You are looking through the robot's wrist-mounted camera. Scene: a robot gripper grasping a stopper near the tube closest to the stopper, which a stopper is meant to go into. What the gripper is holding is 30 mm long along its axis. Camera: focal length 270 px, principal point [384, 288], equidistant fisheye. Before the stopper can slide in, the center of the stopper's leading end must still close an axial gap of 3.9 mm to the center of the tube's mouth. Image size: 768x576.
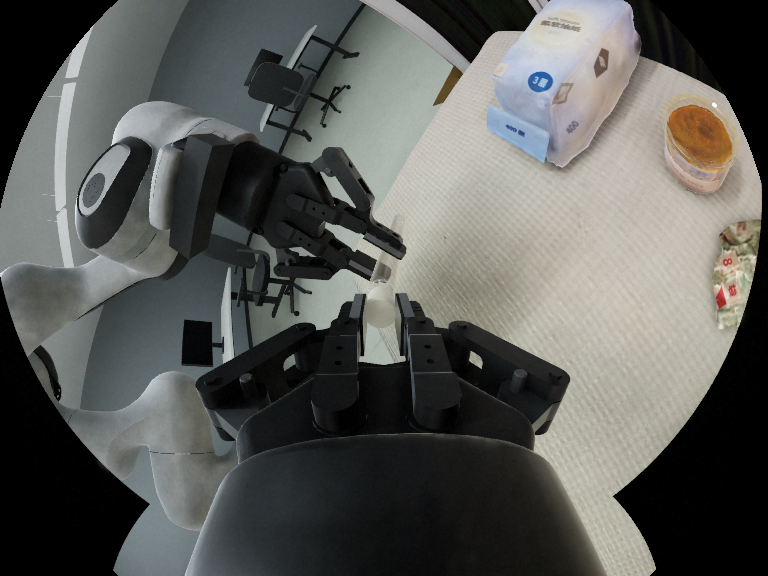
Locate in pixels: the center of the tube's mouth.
[381, 292]

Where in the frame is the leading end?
[379, 297]

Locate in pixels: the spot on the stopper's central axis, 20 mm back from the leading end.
[380, 307]

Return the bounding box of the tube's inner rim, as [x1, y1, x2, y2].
[368, 281, 393, 303]

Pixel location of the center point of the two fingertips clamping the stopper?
[381, 313]

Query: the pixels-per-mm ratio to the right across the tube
1.4

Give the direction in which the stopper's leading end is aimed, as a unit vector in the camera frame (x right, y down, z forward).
[-0.03, -0.30, 0.95]

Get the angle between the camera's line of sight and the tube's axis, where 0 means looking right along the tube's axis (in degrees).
30.9°

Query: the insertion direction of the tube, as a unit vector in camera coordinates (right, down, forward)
[0.12, -0.48, 0.87]

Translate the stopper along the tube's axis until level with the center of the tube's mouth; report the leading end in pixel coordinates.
[380, 294]

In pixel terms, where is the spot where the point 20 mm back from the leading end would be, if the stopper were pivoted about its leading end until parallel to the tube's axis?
[375, 313]

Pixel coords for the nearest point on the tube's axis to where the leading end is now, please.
[380, 295]

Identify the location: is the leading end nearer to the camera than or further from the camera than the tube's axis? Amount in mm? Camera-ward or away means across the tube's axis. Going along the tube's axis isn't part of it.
Further, 1.6 mm

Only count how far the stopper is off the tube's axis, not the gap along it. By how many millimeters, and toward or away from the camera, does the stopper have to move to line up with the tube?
1.6 mm toward the camera.

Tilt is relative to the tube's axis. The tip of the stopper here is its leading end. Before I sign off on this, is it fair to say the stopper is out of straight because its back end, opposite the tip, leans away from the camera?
No

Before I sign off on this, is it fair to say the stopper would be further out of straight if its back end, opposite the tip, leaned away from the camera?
No

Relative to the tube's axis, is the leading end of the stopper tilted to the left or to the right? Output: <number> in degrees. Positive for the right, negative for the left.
-5.4
